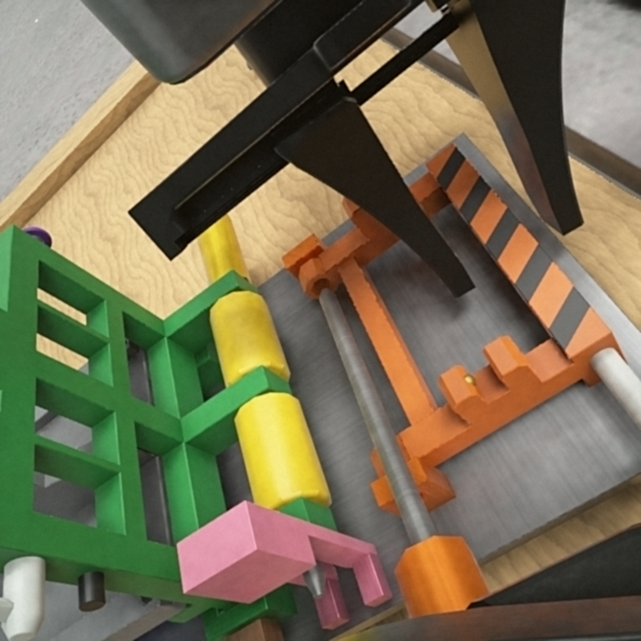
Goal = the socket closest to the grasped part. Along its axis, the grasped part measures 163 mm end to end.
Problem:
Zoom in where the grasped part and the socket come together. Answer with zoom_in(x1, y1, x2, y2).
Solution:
zoom_in(270, 230, 390, 350)
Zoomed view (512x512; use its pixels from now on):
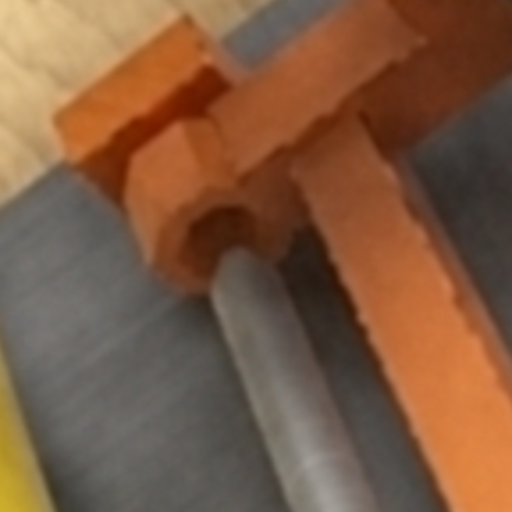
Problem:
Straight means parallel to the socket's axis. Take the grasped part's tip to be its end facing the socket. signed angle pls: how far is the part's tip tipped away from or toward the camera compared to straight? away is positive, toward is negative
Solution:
+15°
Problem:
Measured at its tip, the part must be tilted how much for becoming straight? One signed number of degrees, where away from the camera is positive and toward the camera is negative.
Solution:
-15°
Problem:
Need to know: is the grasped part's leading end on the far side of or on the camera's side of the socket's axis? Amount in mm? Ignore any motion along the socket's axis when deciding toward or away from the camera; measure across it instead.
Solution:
2 mm to the camera's side
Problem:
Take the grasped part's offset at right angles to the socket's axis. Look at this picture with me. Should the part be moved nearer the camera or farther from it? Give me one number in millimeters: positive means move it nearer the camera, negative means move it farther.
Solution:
-2 mm
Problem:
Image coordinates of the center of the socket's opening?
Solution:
(223, 240)
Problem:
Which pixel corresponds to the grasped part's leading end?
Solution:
(235, 259)
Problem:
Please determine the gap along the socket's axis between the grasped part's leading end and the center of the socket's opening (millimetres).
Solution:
5
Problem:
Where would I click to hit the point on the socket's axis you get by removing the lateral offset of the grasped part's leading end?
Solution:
(240, 277)
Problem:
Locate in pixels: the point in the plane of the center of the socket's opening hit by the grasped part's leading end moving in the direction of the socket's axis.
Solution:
(219, 222)
